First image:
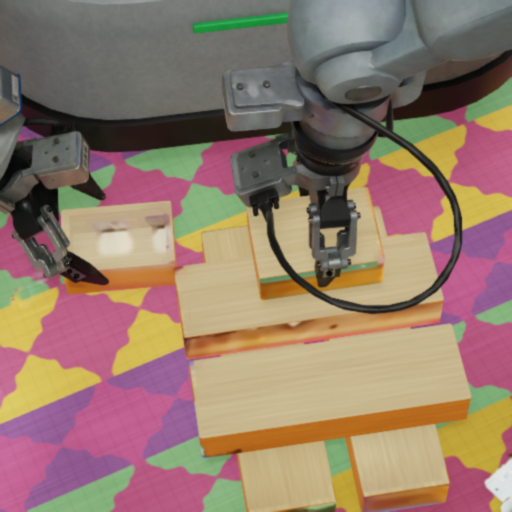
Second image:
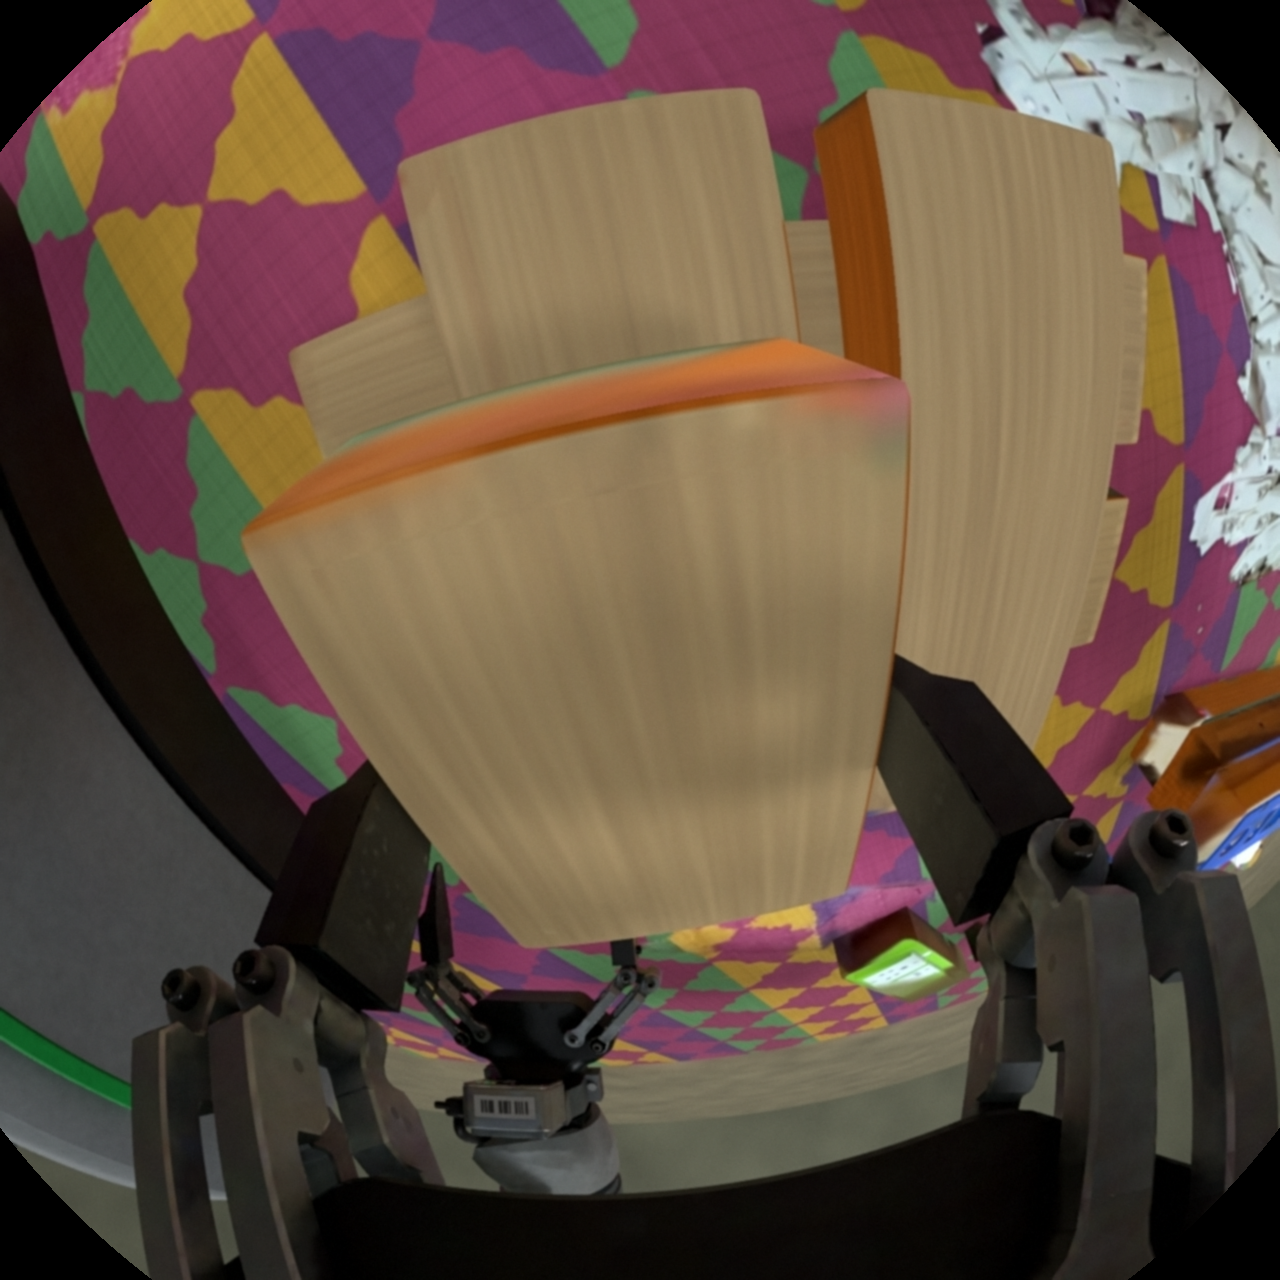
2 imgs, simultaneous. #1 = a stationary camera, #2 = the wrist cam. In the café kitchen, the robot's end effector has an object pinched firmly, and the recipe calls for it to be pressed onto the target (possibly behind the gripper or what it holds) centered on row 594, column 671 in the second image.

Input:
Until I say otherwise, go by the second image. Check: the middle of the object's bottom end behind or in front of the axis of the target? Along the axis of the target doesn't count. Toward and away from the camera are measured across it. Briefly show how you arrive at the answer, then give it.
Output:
The second image: leading end at (626, 642), target at (671, 594)
The first image: leading end at (314, 254), target at (307, 283)
Let g be the gap along the axis, d the offset away from the second image's camera, and s the offset to the right in the second image
s ≈ -11.3 mm
In the second image it looks 8.4 mm out along the axis: 0.51 g + 0.86 d + 0.07 s = 8.4
In the first image it looks 6.2 mm across the axis (right is positive): -1.0 d + 0.08 s = 6.2
Solving: g = 30.0 mm, d = -7.1 mm
=> In front

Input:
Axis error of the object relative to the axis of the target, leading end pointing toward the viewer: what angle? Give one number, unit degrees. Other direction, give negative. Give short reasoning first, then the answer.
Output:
If it were straight, the object would be seen about 35° from end-on
It's seen about 36° from end-on
Its rear end leans 36 - 35 = 1° away from the viewer, so its leading end points toward the viewer
=> 1

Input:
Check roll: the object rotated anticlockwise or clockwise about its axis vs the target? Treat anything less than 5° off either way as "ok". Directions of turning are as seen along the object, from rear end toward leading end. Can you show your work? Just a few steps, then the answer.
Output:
Across its leading end, its midline runs from (451, 676) to (807, 606)
Matched to the target, that would run from (452, 677) to (807, 606)
So it's rolled about 0°
=> ok

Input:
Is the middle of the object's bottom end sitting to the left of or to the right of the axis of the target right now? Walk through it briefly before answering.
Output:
Leading end at (626, 642), target at (671, 594)
Gap along the axis ≈ 29.7 mm
Pushed straight on, it lands at (625, 573)
Its miss has a component of 44.4 px to the left
Scale that way ≈ 3.93 px/mm
Offset = 44.4 / 3.93 = 11.3 mm
=> Left

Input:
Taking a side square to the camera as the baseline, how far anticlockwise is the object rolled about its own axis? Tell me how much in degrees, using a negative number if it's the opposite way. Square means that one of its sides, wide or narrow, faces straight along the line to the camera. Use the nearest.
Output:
6
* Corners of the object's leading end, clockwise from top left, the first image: (247, 227), (366, 210), (383, 282), (260, 301)
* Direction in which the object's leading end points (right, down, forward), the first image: [0.04, 0.51, 0.86]
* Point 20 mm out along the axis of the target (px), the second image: (678, 639)
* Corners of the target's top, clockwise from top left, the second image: (392, 162), (759, 85), (810, 832), (620, 861)
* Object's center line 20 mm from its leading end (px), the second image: (633, 708)
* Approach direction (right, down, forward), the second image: [-0.02, -0.58, 0.82]
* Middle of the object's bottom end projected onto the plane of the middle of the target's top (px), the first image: (314, 272)
